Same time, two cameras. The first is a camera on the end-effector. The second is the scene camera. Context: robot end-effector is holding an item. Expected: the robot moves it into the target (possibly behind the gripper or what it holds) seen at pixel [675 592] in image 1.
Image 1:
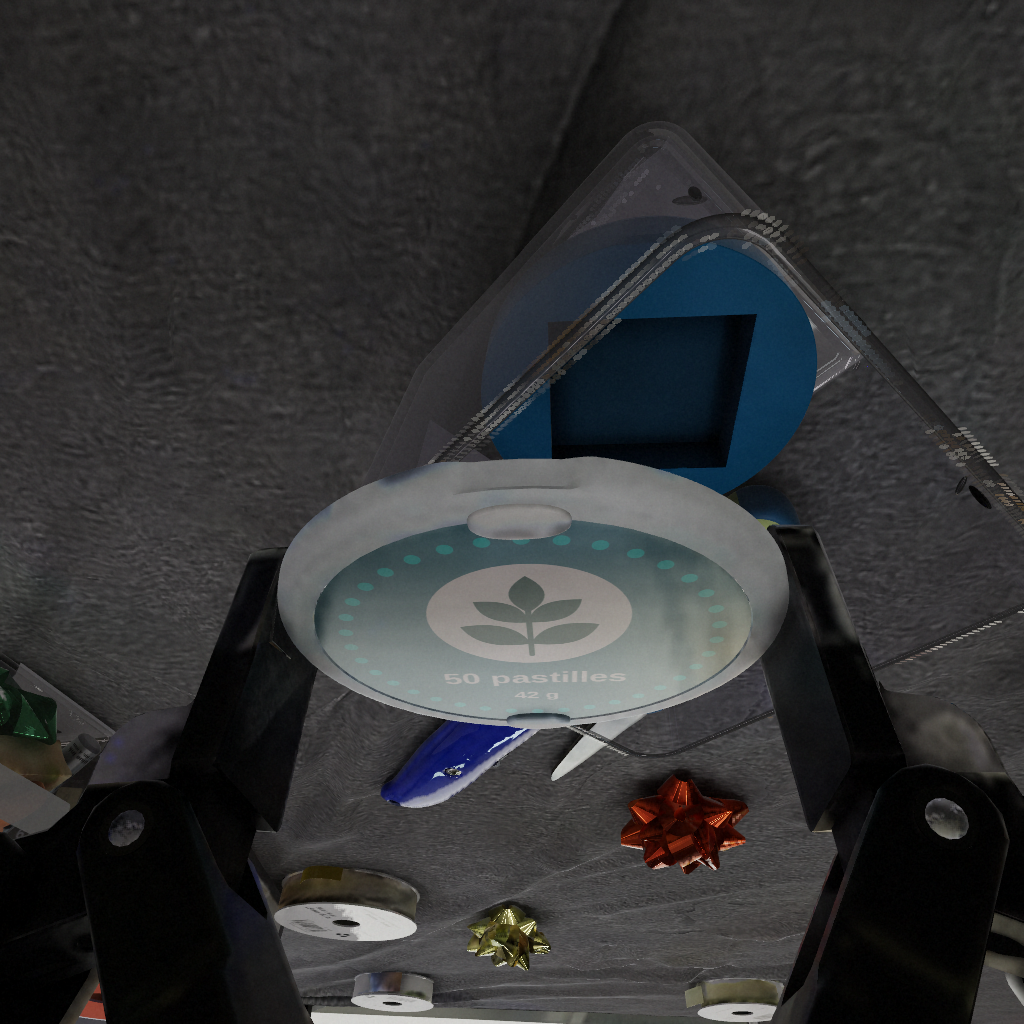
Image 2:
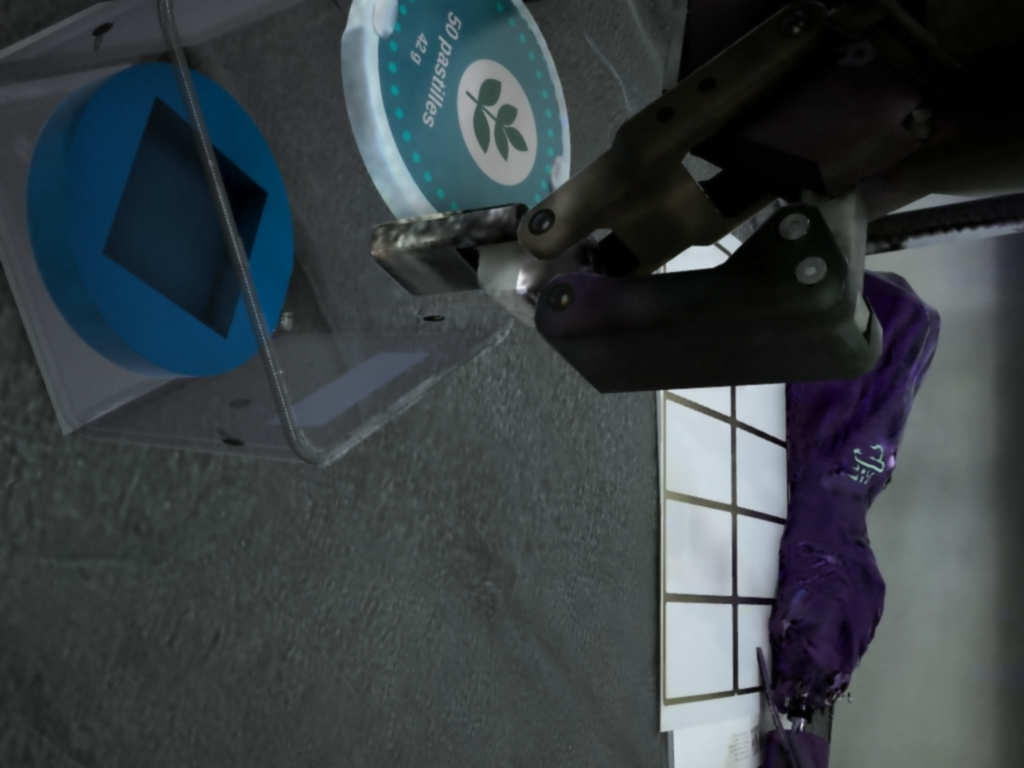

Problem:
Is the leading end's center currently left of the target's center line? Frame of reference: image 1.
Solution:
Yes
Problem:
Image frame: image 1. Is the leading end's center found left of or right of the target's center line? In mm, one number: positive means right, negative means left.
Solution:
-24
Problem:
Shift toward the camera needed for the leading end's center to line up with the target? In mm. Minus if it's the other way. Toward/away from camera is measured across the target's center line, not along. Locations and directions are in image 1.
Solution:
-12
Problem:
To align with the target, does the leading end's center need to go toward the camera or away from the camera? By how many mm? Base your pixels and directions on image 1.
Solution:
Away, 12 mm
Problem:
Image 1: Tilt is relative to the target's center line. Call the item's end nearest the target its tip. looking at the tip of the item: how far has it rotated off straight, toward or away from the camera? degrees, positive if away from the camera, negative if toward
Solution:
-9°
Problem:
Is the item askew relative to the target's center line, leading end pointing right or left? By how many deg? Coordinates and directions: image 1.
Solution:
0°
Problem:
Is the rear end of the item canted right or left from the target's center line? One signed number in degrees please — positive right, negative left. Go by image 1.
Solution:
0
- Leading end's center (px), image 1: (530, 613)
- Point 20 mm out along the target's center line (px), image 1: (691, 690)
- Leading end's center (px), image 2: (460, 108)
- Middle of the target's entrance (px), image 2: (373, 183)
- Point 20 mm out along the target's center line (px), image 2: (448, 168)
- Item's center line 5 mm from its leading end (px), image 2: (477, 103)
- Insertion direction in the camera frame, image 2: [-0.87, 0.07, 0.49]
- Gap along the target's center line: 12 mm
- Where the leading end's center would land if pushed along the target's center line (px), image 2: (417, 118)
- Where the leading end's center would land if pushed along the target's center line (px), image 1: (532, 557)
